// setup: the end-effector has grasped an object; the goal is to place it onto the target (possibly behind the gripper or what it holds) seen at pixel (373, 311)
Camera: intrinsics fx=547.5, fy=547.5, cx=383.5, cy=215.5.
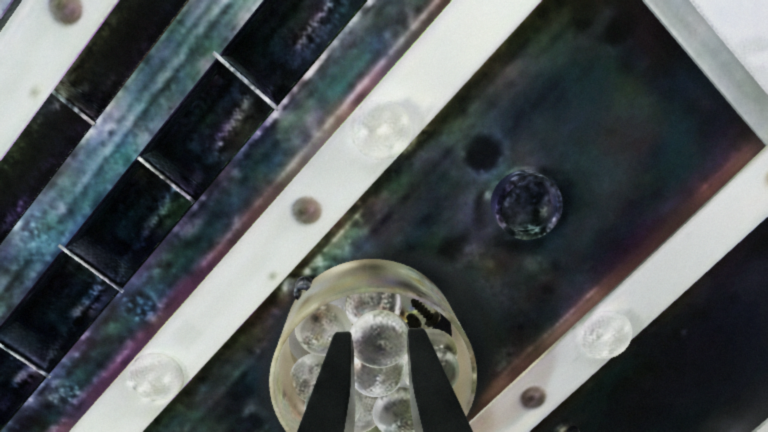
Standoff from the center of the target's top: 11 mm
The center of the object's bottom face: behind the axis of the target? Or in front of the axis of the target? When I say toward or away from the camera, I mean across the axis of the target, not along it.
Behind
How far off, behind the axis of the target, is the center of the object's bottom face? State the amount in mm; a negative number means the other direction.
2
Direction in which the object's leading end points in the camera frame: [-0.04, -0.28, 0.96]
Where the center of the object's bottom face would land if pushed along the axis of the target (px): (378, 317)
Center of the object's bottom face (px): (379, 337)
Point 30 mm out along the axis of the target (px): (378, 374)
